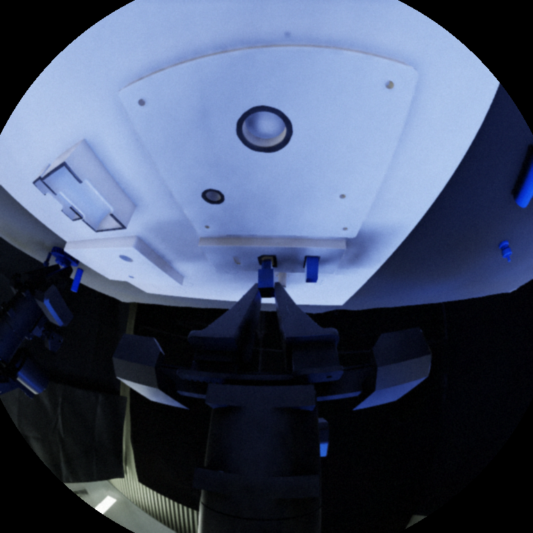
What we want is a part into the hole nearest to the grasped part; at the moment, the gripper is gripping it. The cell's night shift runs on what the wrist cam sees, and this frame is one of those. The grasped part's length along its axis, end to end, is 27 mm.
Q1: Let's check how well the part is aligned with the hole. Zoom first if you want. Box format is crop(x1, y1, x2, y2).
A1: crop(220, 210, 320, 310)
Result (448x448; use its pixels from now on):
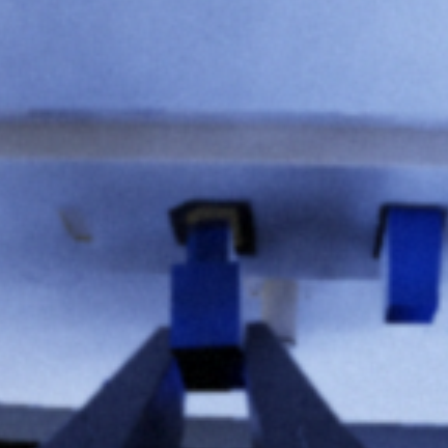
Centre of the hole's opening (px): (215, 228)
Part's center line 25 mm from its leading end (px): (211, 362)
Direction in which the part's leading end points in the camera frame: [0.00, -0.86, 0.51]
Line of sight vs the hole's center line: 65 degrees
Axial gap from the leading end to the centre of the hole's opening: 2.0 mm
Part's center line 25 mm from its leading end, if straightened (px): (201, 367)
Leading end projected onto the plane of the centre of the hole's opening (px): (212, 232)
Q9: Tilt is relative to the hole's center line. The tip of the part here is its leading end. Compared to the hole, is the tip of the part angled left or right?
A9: Left.
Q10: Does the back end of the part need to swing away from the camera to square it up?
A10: Yes
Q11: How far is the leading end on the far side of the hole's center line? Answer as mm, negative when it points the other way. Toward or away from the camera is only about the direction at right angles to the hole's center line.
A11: 1.9
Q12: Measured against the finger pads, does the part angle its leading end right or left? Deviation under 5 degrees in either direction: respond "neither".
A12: neither
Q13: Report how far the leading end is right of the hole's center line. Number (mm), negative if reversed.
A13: -0.4
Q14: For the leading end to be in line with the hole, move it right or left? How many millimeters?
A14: Right, 0.4 mm
